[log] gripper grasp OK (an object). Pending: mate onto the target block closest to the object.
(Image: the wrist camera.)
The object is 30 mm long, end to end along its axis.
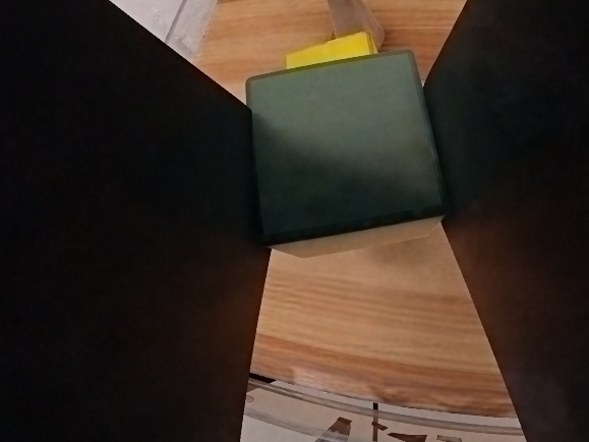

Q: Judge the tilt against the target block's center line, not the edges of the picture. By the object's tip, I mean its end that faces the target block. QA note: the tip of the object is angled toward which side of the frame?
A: Left

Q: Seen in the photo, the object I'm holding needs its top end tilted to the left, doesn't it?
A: Yes

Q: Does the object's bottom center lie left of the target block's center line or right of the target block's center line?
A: Right

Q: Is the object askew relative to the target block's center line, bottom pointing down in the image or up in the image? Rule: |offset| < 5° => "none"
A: none

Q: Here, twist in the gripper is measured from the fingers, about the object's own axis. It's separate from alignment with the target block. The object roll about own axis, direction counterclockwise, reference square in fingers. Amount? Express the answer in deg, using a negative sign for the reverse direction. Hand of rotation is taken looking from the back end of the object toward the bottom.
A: 2

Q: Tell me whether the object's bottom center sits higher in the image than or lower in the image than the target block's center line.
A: Lower

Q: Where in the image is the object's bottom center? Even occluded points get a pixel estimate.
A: x=354, y=184

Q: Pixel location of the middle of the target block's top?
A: x=335, y=123

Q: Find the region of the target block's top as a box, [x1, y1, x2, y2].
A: [282, 27, 405, 237]

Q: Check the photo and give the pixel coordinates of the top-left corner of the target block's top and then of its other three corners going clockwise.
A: x=282, y=53, x=368, y=27, x=405, y=216, x=298, y=237

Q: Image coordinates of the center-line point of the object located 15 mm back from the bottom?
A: x=348, y=165

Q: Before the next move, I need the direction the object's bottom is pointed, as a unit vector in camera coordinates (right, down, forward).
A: [0.01, 0.27, 0.96]

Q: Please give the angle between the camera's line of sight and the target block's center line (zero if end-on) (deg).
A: 30
